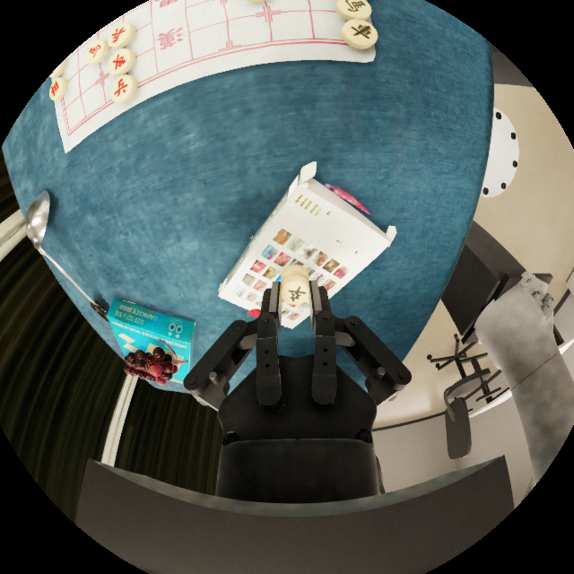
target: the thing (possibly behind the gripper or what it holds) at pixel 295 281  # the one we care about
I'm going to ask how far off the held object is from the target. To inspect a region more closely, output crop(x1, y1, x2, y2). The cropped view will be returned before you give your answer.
crop(240, 230, 340, 330)
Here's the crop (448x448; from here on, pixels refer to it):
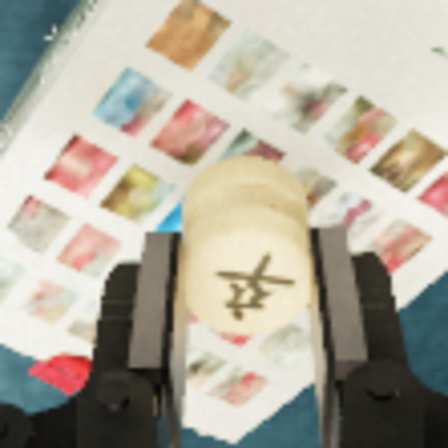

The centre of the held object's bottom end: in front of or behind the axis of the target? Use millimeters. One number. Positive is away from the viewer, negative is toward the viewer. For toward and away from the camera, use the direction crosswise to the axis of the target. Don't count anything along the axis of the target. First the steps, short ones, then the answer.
Leading end at (246, 255), target at (246, 232)
Gap along the axis ≈ 7.4 mm
Pushed straight on, it lands at (245, 230)
Its miss has a component of 2.1 px toward the viewer
Scale that way ≈ 3.8 px/mm
Offset = 2.1 / 3.8 = 0.6 mm
=> -0.6

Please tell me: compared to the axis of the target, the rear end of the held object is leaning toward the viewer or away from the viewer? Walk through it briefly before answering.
If it were straight, the held object would be seen about 42° from end-on
It's seen about 37° from end-on
Its rear end leans 42 - 37 = 5° toward the viewer, so its leading end points away from the viewer
=> Toward

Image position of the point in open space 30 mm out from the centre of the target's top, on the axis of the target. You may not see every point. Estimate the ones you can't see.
(248, 342)

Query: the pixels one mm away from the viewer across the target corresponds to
3.8

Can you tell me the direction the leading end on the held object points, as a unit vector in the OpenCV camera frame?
[0.02, -0.60, 0.80]
